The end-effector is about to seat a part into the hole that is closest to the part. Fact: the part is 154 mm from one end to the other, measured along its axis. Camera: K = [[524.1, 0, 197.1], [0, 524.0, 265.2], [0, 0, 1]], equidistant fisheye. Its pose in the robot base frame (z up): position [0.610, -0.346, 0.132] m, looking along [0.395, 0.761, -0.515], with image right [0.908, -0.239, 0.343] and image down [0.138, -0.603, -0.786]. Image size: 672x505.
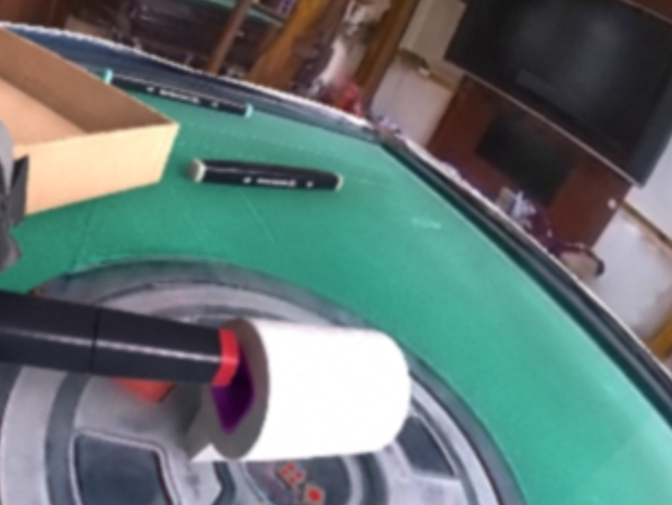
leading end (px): (232, 358)
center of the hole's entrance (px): (231, 388)
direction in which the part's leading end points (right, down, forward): [0.96, 0.16, 0.22]
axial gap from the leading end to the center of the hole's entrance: 1.2 mm
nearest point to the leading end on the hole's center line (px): (227, 388)
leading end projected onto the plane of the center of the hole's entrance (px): (235, 359)

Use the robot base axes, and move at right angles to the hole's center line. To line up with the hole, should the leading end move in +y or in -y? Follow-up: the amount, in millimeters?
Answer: -y, 4.7 mm

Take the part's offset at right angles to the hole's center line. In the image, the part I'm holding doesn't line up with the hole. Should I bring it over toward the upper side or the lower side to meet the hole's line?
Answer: lower

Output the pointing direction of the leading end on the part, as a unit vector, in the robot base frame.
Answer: [0.98, -0.16, 0.09]

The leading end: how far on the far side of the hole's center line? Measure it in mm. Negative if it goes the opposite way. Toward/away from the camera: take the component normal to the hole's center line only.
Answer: -1.7

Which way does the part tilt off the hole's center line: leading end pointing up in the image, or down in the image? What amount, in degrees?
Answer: down, 3 deg

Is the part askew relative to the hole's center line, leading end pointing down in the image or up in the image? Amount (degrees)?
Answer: down, 3 deg

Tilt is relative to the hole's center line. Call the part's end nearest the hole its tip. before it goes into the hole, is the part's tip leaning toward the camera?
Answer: yes

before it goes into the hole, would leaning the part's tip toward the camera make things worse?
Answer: yes

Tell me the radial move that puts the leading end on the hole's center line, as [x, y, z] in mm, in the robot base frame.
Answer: [0.0, -4.7, -6.7]

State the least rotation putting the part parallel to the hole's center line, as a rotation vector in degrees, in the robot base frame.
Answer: [0, 5, 9]
